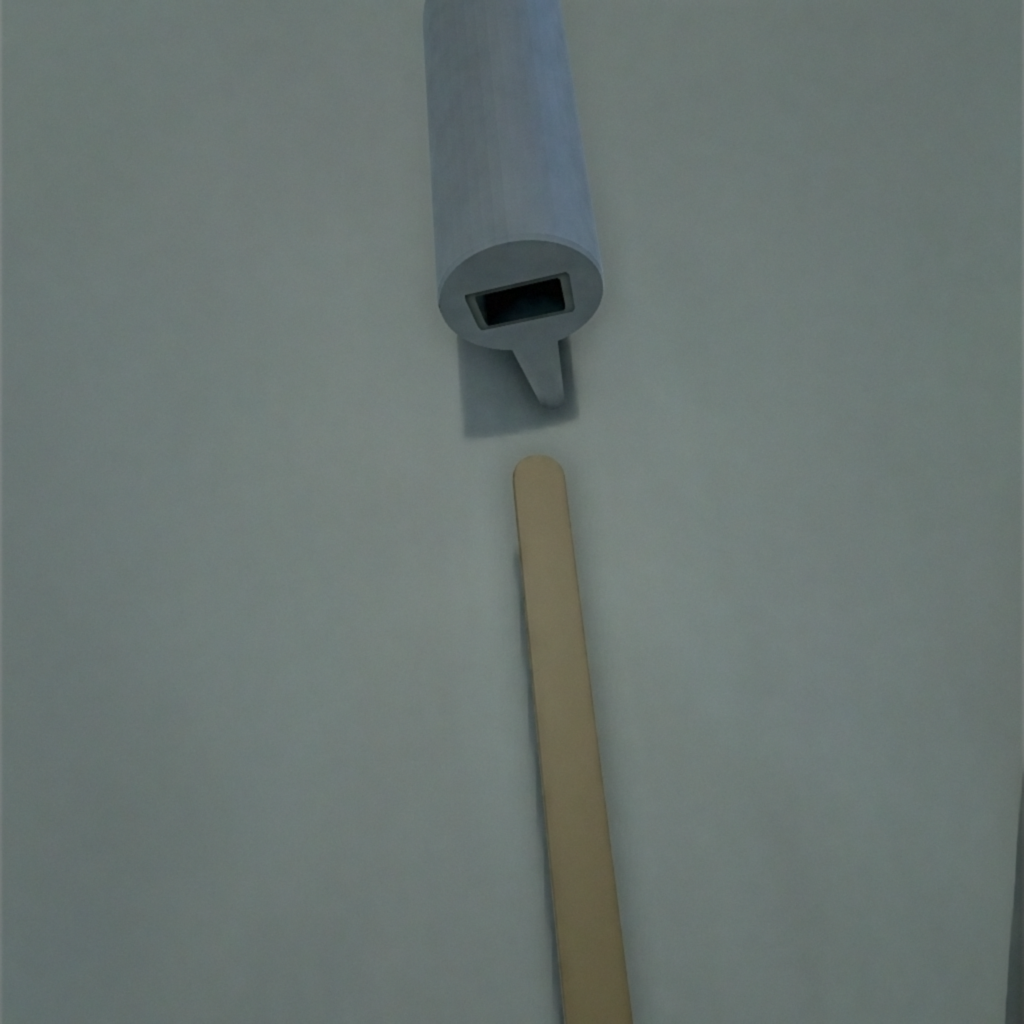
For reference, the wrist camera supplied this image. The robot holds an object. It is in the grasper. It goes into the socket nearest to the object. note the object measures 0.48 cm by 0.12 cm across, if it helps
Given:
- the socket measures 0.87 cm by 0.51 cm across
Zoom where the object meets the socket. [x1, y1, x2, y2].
[280, 210, 870, 800]
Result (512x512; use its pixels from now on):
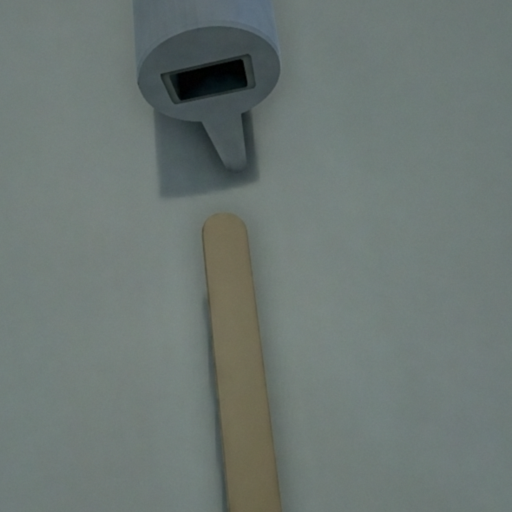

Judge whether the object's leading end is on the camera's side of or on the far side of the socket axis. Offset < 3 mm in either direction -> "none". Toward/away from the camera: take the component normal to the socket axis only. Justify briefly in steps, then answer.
Leading end at (222, 214), socket at (209, 80)
Gap along the axis ≈ 17.0 mm
Pushed straight in, it lands at (208, 80)
Its miss has a component of 0.4 px towards the camera
Scale that way ≈ 5.5 px/mm
Offset = 0.4 / 5.5 = 0.1 mm
So: none

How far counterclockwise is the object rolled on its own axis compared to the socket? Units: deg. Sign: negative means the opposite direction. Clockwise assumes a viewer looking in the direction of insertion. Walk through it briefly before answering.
Across its leading end, its midline runs from (201, 215) to (242, 212)
Matched to the socket, that would run from (201, 217) to (243, 210)
So it's rolled about 16° clockwise
So: -16

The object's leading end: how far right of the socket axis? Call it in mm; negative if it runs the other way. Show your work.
Leading end at (222, 214), socket at (209, 80)
Gap along the axis ≈ 17.0 mm
Pushed straight in, it lands at (208, 80)
Its miss has a component of 1.0 px left
Scale that way ≈ 8.44 px/mm
Offset = 1.0 / 8.44 = 0.1 mm
So: -0.1
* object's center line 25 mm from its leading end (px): (249, 462)
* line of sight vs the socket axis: 53°
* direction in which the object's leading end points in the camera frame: [-0.09, -0.96, 0.27]
